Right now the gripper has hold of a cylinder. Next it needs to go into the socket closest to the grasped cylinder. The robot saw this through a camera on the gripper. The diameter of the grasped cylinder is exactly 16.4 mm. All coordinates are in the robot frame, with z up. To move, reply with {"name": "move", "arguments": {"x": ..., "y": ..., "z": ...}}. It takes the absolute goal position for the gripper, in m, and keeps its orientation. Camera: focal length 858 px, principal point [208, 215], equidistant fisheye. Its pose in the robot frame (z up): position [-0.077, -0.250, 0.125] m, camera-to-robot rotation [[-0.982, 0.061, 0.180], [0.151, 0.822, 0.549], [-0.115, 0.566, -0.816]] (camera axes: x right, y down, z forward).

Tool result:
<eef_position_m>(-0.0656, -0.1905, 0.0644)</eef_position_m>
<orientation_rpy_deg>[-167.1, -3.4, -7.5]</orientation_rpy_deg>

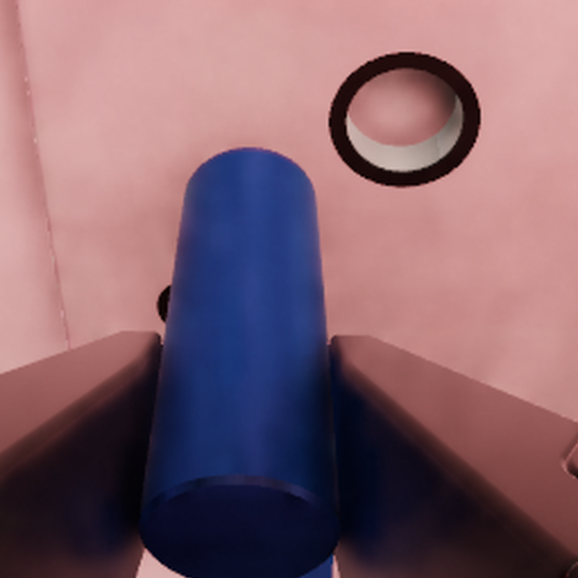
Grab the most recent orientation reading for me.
[-167.1, -3.4, -7.5]
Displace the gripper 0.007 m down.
{"name": "move", "arguments": {"x": -0.0656, "y": -0.1905, "z": 0.0574}}
